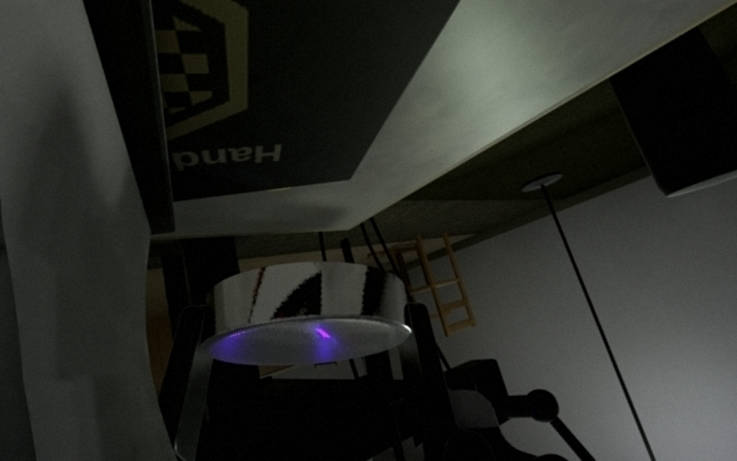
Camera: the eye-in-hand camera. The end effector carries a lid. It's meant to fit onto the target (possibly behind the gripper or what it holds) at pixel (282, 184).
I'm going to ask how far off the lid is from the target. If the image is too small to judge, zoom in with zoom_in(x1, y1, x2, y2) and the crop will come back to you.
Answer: zoom_in(100, 70, 400, 370)
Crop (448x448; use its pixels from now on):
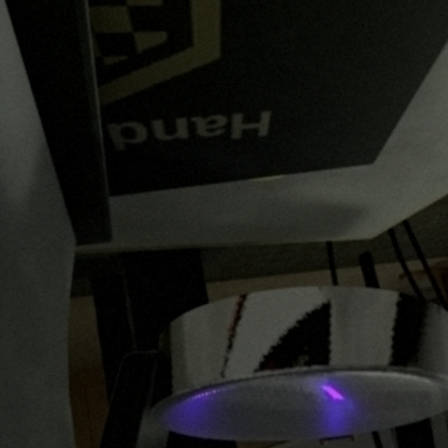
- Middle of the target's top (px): (272, 170)
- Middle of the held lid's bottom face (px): (313, 344)
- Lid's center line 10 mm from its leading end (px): (314, 390)
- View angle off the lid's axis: 72 degrees
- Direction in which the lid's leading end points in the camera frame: [-0.10, -0.87, 0.47]
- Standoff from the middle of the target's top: 42.8 mm
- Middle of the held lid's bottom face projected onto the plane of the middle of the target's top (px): (273, 169)
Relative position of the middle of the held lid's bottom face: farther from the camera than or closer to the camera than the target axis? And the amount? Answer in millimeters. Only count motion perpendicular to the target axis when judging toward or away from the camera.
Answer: 0.4 mm closer
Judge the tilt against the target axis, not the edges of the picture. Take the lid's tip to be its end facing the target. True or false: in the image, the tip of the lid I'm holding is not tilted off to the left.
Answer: True
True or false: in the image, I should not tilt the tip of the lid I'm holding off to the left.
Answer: False
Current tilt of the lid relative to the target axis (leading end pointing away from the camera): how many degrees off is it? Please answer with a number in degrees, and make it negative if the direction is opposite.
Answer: 14
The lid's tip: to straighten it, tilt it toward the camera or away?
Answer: Toward, by 14°.
